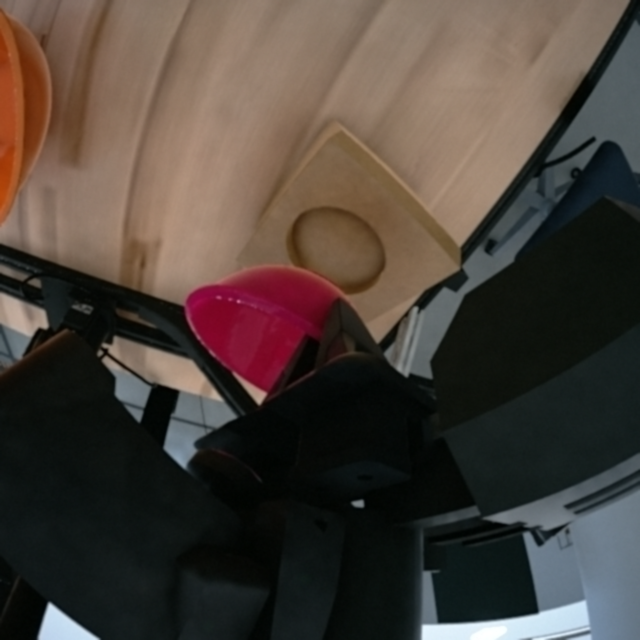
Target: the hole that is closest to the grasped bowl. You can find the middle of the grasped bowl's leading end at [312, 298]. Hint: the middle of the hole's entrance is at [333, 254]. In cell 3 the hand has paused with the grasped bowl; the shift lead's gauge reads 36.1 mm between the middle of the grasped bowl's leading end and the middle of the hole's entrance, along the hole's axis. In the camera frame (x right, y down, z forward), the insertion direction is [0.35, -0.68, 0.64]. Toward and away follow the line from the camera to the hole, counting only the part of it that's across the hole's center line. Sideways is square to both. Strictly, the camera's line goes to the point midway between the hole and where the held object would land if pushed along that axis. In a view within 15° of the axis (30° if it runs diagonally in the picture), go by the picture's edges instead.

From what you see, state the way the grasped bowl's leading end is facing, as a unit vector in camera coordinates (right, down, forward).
[0.41, -0.75, 0.52]

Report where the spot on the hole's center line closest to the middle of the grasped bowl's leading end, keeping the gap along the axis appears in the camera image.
[314, 286]

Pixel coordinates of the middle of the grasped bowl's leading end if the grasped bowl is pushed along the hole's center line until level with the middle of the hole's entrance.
[331, 265]

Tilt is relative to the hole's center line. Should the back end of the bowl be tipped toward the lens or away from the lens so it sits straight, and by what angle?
Toward the lens, 8°

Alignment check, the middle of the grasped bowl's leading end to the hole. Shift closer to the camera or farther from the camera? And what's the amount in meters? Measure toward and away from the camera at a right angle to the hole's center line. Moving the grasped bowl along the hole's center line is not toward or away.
0.0100 m closer

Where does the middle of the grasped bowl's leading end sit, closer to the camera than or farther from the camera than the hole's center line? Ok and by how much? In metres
0.0100 m farther

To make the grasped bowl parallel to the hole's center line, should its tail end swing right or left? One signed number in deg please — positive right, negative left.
0
